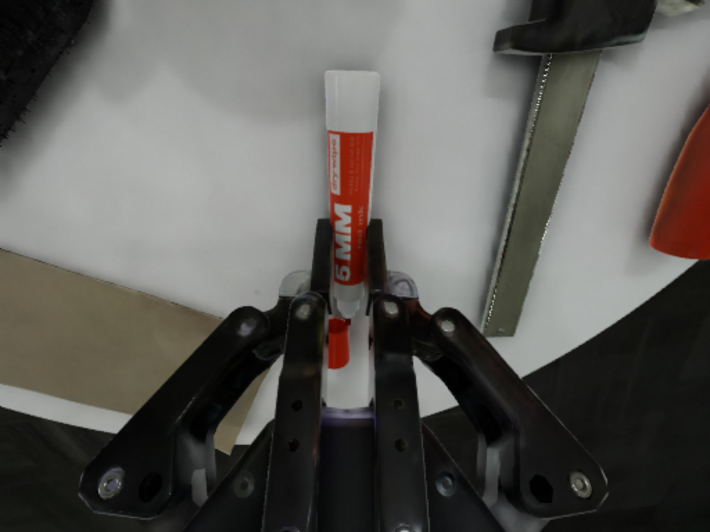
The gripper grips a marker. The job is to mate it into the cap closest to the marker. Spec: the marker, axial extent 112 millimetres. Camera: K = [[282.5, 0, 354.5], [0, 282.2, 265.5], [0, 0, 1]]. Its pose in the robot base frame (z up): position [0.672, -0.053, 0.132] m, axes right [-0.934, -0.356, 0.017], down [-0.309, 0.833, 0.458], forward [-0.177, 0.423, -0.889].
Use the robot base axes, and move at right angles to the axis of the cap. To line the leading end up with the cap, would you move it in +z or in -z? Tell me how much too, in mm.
-z, 2 mm

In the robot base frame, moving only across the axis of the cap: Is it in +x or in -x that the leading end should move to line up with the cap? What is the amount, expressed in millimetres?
+x, 7 mm

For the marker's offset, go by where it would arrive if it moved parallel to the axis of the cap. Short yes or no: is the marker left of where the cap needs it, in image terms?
No

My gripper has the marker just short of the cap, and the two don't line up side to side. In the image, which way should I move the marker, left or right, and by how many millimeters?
Left, 7 mm

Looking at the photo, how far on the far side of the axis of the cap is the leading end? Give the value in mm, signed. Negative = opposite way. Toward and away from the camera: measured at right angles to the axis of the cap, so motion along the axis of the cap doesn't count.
-2

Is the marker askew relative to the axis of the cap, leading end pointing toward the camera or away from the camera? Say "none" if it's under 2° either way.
Away

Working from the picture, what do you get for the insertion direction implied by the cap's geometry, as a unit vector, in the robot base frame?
[-0.32, 0.95, 0.00]
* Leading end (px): (347, 323)
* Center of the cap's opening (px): (334, 326)
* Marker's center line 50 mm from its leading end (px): (349, 240)
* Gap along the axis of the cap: 3 mm
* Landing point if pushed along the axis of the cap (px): (347, 328)
